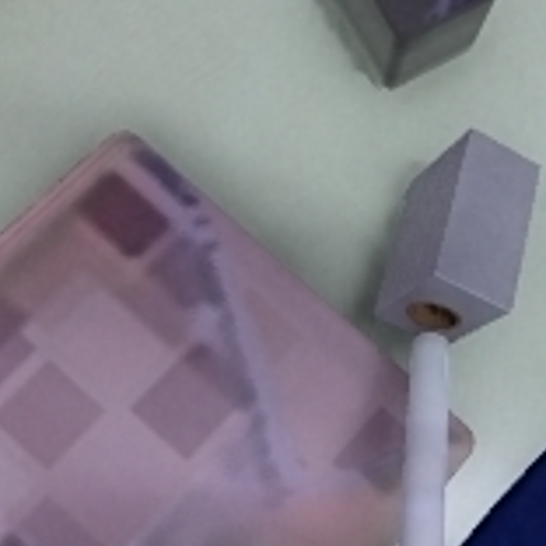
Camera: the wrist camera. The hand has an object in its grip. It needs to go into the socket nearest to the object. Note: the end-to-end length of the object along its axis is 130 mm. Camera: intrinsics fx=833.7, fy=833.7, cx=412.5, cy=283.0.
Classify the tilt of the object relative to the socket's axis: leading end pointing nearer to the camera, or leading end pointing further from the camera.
Further
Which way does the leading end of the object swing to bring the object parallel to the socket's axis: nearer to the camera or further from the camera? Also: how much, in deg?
13° nearer
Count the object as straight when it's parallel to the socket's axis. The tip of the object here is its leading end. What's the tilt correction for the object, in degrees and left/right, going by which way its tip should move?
9° right
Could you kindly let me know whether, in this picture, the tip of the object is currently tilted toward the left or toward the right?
The tip is tilted toward the left.
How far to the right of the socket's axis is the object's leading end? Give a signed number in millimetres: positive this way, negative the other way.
0.7
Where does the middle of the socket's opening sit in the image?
[433, 316]
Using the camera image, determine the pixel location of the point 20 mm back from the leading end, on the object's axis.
[426, 428]
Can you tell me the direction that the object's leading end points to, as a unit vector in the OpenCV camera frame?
[0.05, -0.75, 0.66]
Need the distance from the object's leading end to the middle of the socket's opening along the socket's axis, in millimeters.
3.4
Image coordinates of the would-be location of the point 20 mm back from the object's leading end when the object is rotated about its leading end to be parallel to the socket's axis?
[407, 435]
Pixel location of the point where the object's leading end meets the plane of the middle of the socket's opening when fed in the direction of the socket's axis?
[434, 324]
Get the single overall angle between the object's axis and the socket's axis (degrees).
16
